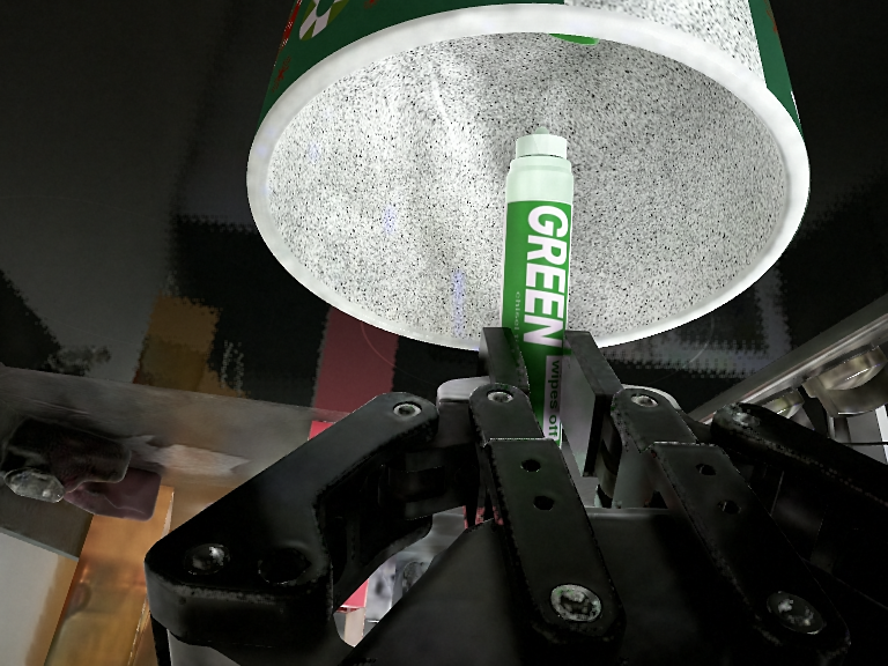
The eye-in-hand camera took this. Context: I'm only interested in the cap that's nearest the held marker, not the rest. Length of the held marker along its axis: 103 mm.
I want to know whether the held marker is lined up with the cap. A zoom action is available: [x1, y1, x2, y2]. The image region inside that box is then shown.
[390, 0, 720, 330]
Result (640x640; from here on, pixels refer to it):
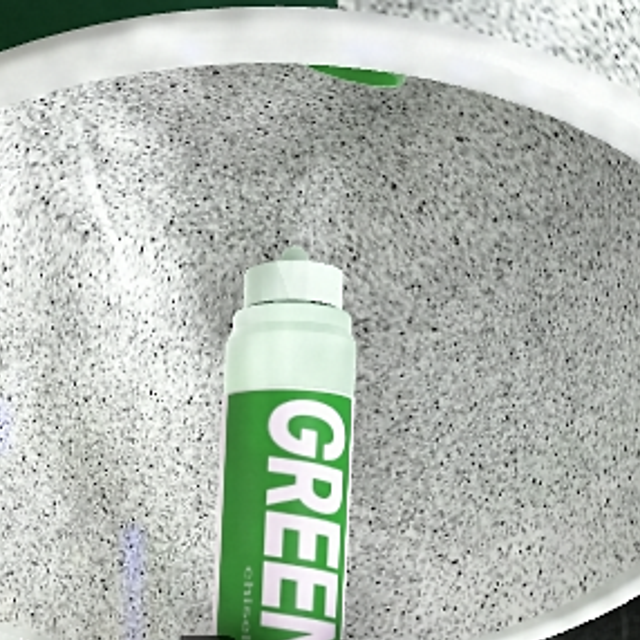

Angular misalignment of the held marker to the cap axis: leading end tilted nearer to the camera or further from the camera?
further

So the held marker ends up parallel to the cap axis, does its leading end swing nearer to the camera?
yes

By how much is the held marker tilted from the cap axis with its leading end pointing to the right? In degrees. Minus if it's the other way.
-14

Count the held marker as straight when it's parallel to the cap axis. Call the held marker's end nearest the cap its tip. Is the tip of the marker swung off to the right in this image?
No.

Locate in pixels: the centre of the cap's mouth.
(345,68)

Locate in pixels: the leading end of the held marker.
(294,246)

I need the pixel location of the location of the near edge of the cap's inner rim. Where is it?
(349,57)

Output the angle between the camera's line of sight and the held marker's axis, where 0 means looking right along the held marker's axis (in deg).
74 degrees

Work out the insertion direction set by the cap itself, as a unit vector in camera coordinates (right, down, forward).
[0.27, -0.93, -0.27]

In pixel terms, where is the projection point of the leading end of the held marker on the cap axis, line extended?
(292,246)

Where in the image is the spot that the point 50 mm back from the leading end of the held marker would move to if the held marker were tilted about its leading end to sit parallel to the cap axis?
(191,589)

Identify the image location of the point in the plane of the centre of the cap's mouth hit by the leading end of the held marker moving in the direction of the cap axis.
(348,69)
